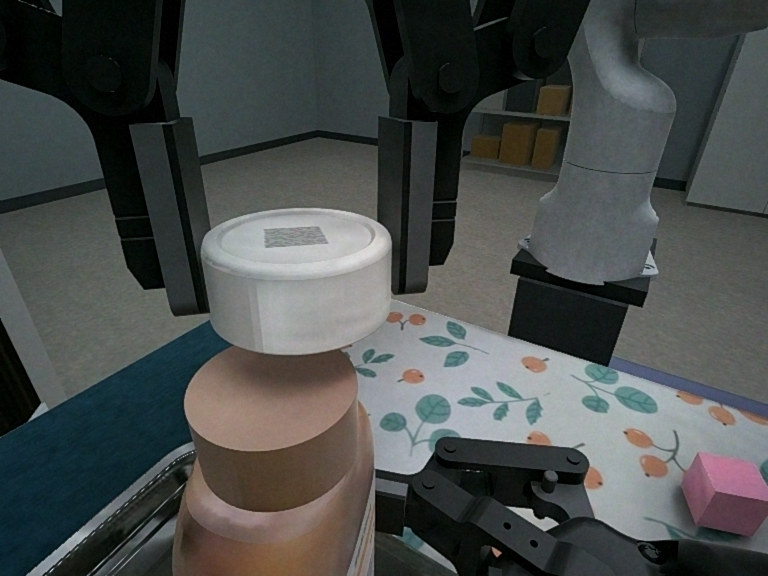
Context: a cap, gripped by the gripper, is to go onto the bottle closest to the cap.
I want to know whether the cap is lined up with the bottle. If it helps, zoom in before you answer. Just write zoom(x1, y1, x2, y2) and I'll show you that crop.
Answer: zoom(150, 170, 500, 520)
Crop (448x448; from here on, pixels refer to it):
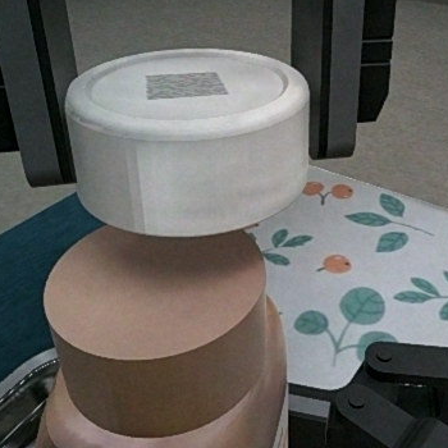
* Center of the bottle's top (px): (158, 273)
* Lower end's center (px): (196, 173)
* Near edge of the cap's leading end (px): (207, 237)
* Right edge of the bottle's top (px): (264, 257)
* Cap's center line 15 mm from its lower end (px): (190, 96)
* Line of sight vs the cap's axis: 61.5°
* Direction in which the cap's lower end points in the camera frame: [-0.02, 0.89, 0.45]
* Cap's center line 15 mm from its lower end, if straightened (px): (189, 98)
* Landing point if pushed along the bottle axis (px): (200, 222)
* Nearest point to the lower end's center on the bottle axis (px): (151, 220)
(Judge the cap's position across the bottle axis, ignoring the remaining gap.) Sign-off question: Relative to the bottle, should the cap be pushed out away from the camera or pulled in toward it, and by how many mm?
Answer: In toward the camera, 13.0 mm
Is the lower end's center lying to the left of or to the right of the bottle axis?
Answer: Right
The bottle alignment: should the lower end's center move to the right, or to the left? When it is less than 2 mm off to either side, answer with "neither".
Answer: Left
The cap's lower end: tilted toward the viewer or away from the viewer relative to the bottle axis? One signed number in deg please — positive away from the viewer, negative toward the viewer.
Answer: -2.7
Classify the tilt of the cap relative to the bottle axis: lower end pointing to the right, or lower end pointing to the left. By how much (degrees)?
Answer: Left, 0.9°
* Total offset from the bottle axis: 15.4 mm
